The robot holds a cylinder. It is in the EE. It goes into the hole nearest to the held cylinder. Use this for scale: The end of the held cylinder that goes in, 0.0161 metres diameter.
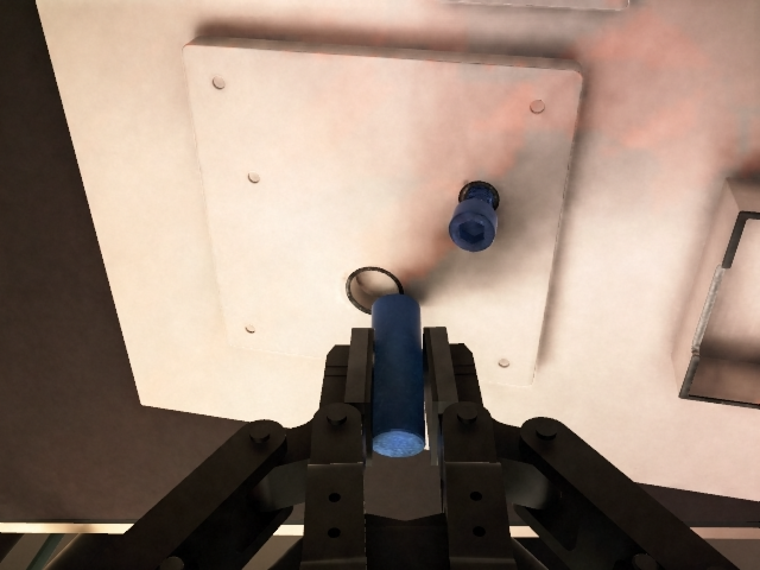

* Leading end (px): [396, 308]
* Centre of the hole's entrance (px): [374, 291]
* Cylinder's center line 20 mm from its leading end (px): [396, 359]
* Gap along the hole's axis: 5.7 mm
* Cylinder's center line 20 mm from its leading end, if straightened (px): [383, 347]
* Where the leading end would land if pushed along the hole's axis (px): [399, 298]
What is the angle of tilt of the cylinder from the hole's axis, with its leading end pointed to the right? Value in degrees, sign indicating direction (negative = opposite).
-14
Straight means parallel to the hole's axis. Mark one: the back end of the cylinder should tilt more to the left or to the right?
left
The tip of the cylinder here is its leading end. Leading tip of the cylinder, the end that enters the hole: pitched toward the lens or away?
Toward the lens
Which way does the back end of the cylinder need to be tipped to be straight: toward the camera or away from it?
The back end needs to be tipped toward the camera.
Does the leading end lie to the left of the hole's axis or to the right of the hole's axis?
Right
